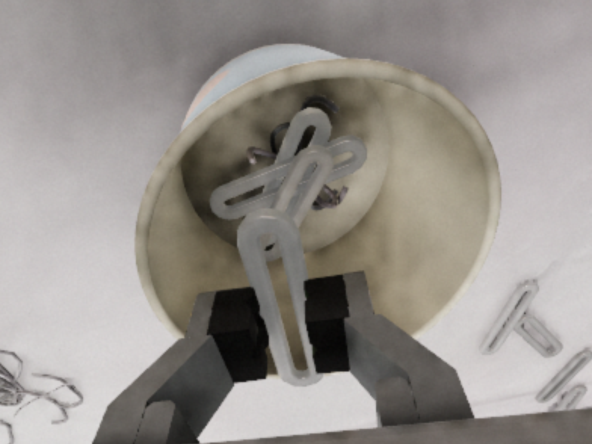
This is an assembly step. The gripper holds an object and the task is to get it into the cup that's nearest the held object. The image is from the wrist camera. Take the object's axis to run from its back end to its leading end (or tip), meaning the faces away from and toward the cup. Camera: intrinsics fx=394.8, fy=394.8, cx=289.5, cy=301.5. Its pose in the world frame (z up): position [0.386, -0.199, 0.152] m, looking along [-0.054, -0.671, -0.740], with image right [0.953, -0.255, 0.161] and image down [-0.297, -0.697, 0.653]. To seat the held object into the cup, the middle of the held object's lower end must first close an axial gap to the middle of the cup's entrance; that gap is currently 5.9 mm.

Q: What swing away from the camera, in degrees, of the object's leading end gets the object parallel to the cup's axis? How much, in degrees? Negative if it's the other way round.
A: -3
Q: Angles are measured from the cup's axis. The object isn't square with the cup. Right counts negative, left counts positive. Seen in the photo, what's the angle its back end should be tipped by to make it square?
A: -9°
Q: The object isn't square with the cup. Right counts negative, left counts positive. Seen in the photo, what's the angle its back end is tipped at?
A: 9°
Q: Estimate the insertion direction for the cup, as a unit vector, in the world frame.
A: [0.00, 0.00, -1.00]
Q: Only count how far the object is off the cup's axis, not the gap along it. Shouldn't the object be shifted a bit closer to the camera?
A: Yes
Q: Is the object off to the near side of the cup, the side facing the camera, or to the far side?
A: far
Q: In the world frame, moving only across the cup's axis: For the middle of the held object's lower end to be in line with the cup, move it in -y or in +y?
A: +y
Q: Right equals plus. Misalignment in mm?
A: -12.9 mm
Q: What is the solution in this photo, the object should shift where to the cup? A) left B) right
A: B
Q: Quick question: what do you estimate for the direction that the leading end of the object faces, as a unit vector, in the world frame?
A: [0.16, -0.05, -0.99]
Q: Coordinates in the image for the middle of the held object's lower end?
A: (287,308)
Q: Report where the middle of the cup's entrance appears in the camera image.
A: (325,267)
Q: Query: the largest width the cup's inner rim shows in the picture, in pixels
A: 356 px
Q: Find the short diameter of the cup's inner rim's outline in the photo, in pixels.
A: 284 px
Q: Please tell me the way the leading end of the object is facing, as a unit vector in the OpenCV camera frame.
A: [0.01, -0.66, 0.75]
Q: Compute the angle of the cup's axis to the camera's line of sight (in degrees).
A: 39°
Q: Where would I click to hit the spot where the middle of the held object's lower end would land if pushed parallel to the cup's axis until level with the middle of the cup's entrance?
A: (284,294)
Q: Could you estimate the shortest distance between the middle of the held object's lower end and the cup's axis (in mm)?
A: 13.7 mm
